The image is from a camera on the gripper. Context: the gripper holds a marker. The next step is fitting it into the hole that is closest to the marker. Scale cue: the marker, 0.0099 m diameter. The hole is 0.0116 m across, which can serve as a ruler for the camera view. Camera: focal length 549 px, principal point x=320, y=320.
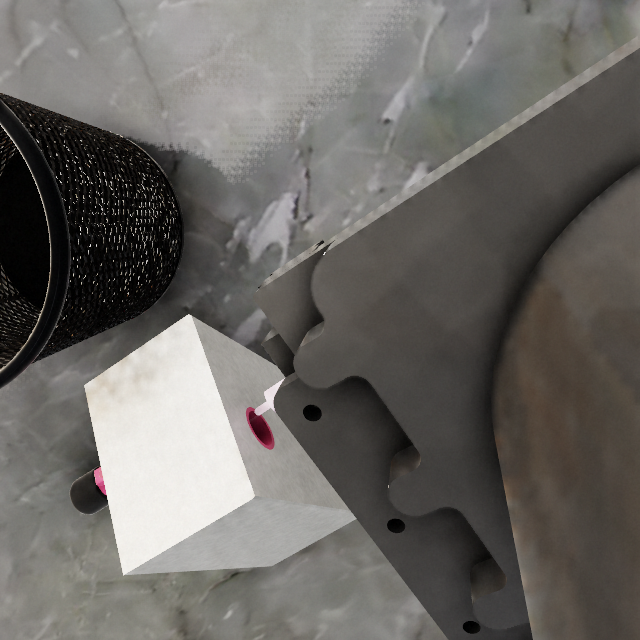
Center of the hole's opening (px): x=260, y=428
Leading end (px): x=255, y=413
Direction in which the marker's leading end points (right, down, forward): [-0.82, 0.55, 0.13]
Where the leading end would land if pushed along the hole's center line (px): x=252, y=415
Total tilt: 3°
